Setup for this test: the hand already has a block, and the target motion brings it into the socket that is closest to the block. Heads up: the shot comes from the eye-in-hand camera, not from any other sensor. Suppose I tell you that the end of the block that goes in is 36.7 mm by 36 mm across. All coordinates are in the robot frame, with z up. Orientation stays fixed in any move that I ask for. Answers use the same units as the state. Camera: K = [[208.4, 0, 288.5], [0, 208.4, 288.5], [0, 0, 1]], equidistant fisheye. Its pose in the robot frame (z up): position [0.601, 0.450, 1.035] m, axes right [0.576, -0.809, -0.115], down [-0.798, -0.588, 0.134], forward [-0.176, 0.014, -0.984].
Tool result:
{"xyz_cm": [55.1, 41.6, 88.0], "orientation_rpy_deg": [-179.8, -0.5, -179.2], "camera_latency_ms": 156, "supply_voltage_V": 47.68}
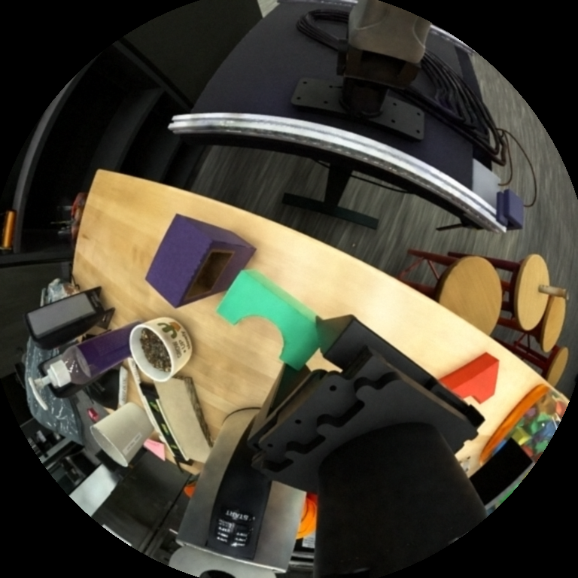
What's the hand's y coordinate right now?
41.6 cm
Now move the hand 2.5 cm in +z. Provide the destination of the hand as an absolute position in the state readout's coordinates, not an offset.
[55.1, 41.6, 90.5]
